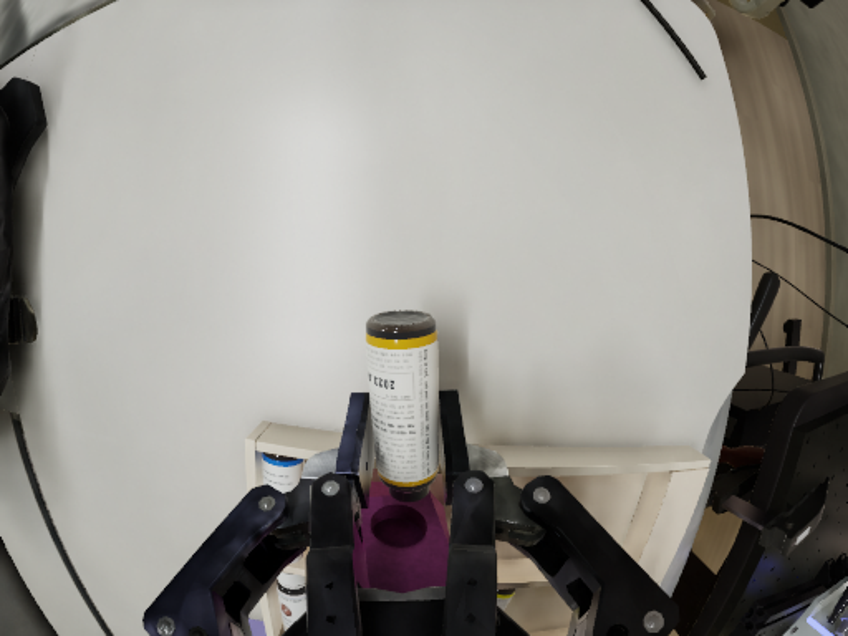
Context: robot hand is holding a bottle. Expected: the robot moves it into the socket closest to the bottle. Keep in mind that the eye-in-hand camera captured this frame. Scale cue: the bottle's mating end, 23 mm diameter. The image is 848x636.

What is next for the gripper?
Swing the bottle's back end 8 degrees right and 6 degrees to the near side, pivoting on its leading end. Shift the bottle 2 mm left. Then push it straight in.
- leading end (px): (409, 489)
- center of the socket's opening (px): (398, 525)
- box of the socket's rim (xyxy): [370, 504, 427, 547]
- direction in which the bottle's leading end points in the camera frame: [0.02, 0.97, 0.25]
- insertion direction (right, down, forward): [-0.12, 0.92, 0.36]
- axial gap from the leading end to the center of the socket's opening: 24 mm
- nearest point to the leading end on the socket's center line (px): (403, 488)
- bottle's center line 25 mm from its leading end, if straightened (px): (415, 442)
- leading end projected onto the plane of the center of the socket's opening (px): (403, 525)
